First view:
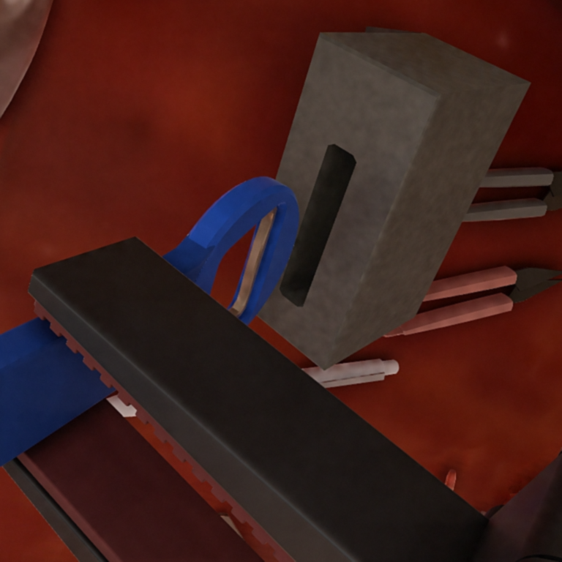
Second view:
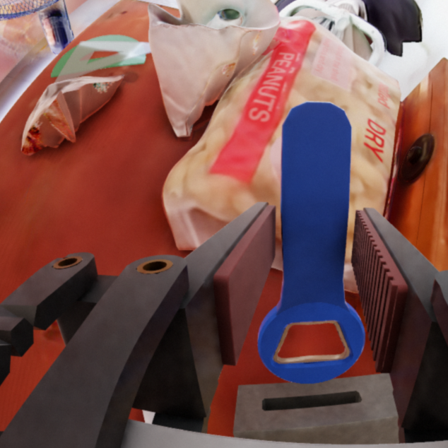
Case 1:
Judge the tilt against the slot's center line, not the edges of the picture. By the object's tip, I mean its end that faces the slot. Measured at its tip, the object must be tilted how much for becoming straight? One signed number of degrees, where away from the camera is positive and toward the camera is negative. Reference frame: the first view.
-7°
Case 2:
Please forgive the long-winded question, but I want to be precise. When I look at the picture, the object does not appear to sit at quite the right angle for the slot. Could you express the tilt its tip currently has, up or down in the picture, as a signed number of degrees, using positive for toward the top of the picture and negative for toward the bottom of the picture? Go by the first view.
+6°
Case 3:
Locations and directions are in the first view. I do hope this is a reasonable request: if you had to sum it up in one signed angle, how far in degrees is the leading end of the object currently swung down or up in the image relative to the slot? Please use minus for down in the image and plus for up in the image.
+6°
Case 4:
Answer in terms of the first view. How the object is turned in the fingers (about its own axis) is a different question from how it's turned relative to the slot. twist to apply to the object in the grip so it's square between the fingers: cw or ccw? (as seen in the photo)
cw
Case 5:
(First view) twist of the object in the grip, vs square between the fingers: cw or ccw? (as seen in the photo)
ccw
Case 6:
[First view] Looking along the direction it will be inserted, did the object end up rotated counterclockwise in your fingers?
Yes
